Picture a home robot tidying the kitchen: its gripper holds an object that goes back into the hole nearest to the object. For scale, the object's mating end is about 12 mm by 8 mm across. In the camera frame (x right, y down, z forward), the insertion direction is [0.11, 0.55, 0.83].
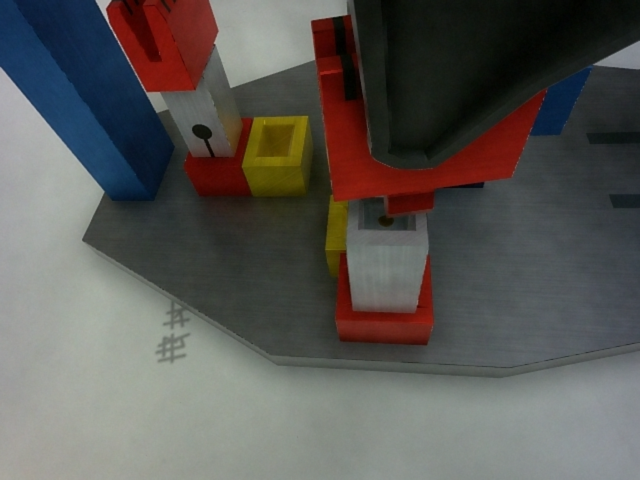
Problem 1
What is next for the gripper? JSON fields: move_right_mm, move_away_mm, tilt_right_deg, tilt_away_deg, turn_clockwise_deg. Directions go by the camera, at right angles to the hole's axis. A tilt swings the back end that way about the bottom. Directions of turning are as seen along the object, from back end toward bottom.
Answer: {"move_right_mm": -5.4, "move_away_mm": -1.2, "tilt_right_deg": 0, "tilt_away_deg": -1, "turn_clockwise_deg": 11}
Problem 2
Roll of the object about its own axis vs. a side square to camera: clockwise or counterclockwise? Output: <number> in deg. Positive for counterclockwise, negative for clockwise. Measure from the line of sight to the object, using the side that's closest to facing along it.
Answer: 17
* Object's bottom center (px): (406, 209)
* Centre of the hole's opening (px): (386, 213)
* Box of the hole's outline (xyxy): [360, 198, 413, 229]
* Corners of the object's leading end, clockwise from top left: (383, 205), (426, 199), (430, 214), (387, 220)
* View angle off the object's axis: 38 degrees
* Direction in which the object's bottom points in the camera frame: [0.10, 0.56, 0.82]
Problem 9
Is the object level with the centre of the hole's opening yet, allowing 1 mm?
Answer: Yes
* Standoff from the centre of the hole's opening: 0.6 mm
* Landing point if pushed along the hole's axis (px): (406, 211)
